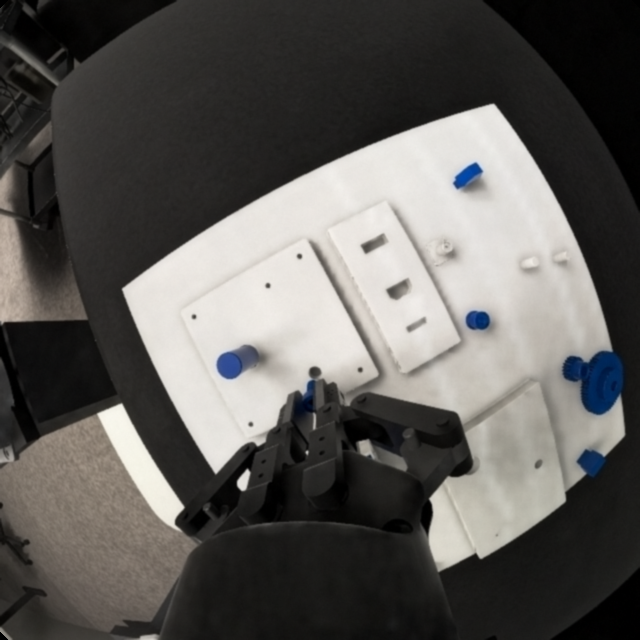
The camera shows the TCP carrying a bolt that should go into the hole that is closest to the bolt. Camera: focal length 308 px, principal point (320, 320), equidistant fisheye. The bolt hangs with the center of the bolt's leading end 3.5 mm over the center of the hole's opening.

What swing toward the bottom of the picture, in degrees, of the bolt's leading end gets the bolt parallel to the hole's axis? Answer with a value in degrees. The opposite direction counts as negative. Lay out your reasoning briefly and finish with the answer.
Leading end at (312, 384)
20 mm back along its center line: (312, 398)
If it were straight, that would be at (310, 391)
The difference has a component of 6.4 px toward the bottom of the picture
At about 1.52 px/mm, that's 6.4 / 1.52 = 4.2 mm
Its rear end leans asin(4.2 / 20) = 12° that way, so its leading end points toward the top of the picture
=> 12
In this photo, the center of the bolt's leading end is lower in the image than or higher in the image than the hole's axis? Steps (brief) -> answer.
Leading end at (312, 384), hole at (315, 372)
Gap along the axis ≈ 3.5 mm
Pushed straight in, it lands at (313, 383)
Its miss has a component of 10.9 px toward the bottom of the picture
Scale that way ≈ 1.39 px/mm
Offset = 10.9 / 1.39 = 7.8 mm
=> Lower
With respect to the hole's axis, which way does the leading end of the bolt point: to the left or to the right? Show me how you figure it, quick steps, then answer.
Leading end at (312, 384)
20 mm back along its center line: (312, 398)
If it were straight, that would be at (310, 391)
The difference has a component of 1.9 px to the right
At about 1.58 px/mm, that's 1.9 / 1.58 = 1.2 mm
Its rear end leans asin(1.2 / 20) = 3° that way, so its leading end points to the left
=> Left
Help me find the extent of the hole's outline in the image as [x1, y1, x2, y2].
[308, 366, 321, 379]
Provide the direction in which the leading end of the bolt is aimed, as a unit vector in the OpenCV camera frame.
[-0.02, -0.23, 0.97]
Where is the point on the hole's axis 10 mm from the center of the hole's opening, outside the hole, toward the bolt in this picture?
(314, 375)
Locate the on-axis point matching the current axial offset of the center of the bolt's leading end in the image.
(314, 373)
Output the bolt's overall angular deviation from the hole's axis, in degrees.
13 degrees
